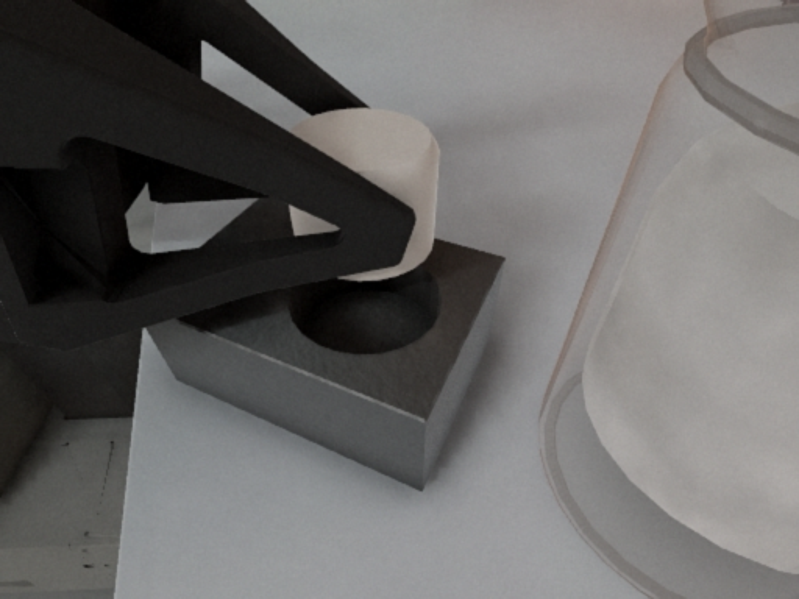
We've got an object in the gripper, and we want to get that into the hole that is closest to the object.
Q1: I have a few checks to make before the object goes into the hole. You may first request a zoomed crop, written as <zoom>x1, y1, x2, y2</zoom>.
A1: <zoom>130, 40, 510, 420</zoom>
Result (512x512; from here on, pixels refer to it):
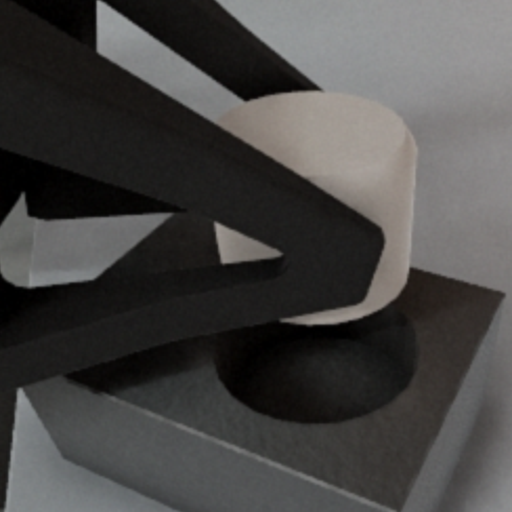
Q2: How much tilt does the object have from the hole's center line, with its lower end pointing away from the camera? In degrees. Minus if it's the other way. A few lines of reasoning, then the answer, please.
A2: Lower end at [316, 265]
20 mm back along its center line: [309, 176]
If it were straight, that would be at [309, 177]
The difference has a component of 0.9 px away from the camera
At about 2.84 px/mm, that's 0.9 / 2.84 = 0.3 mm
Its upper end leans asin(0.3 / 20) = 1° that way, so its lower end points towards the camera
So: -1
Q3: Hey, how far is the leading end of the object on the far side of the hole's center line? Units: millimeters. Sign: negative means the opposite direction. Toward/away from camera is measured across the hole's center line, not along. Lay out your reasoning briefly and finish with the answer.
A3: Lower end at [316, 265], hole at [316, 346]
Gap along the axis ≈ 14.0 mm
Pushed straight in, it lands at [320, 316]
Its miss has a component of 28.7 px away from the camera
Scale that way ≈ 3.2 px/mm
Offset = 28.7 / 3.2 = 9.0 mm
So: 9.0
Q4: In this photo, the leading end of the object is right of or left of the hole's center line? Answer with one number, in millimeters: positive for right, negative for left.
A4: 1.4
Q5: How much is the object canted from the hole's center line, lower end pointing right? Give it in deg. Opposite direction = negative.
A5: 0
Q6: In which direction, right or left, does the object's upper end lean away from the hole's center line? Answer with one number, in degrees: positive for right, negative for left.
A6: 0
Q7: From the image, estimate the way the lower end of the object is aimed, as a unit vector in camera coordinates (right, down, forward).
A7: [0.01, 0.72, 0.70]
